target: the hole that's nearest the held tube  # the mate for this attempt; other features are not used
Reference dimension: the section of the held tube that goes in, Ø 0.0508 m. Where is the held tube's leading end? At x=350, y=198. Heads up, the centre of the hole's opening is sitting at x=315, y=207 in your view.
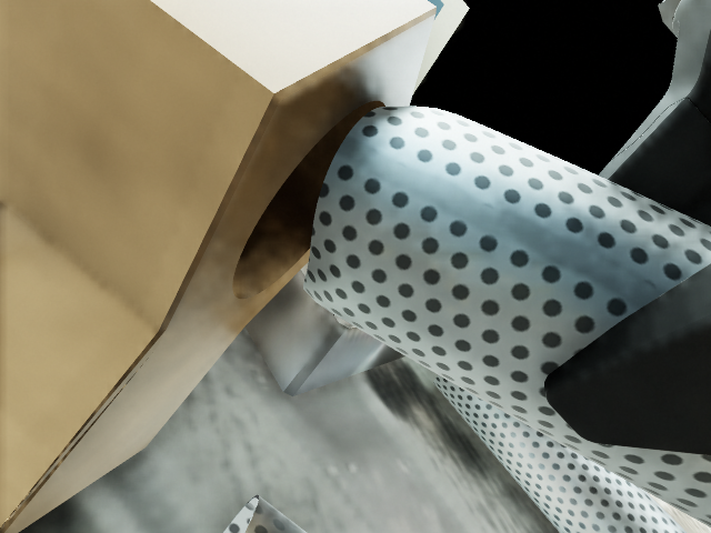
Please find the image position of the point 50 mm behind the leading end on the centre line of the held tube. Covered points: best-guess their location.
x=554, y=301
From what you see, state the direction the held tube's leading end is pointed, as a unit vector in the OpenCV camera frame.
[-0.87, -0.47, 0.13]
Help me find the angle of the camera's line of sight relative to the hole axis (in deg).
76°
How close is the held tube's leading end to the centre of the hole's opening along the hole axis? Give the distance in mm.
4.9 mm
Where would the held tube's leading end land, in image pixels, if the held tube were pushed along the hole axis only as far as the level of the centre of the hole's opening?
x=333, y=185
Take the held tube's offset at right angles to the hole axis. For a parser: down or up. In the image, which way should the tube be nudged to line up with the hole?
down
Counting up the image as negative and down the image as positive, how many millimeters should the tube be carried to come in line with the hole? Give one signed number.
+6.5 mm
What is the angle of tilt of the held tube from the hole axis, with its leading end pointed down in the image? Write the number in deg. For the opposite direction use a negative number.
10
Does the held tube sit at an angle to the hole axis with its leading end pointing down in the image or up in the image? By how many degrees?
Down, 10°
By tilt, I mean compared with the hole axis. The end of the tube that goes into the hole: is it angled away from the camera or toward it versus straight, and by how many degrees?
Away from the camera, 3°
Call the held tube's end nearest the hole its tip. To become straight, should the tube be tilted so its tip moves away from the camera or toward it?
It should be tilted so its tip moves toward the camera.
